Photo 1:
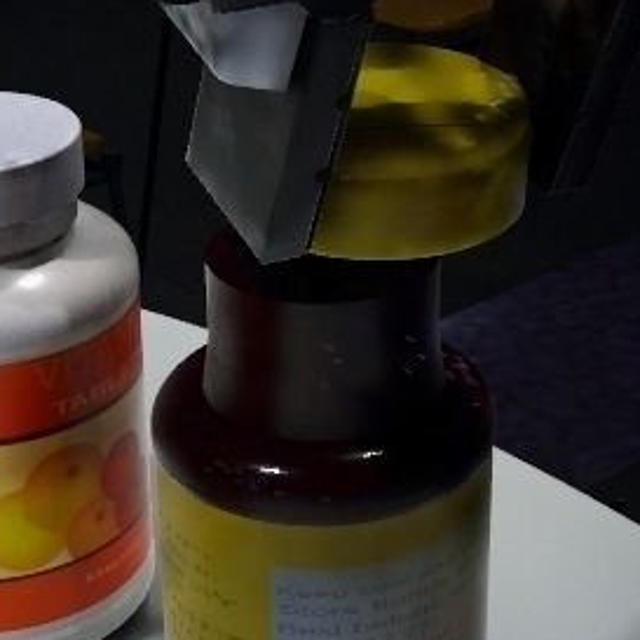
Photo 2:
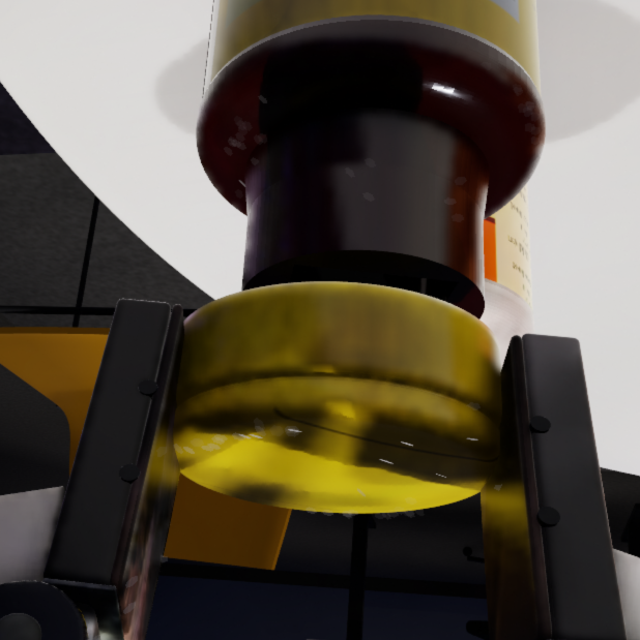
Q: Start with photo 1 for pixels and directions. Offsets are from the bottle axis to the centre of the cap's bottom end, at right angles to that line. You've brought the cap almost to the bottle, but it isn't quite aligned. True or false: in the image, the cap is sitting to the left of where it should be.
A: False
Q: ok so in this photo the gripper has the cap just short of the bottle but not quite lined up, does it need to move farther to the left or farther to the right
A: farther to the left
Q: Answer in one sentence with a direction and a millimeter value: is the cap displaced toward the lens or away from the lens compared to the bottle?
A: It is displaced 5 mm toward the lens.
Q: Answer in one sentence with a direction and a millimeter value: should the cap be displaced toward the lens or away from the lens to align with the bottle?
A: It should be displaced 5 mm away from the lens.
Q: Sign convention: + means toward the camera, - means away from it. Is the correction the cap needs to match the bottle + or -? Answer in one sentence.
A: The correction is -.
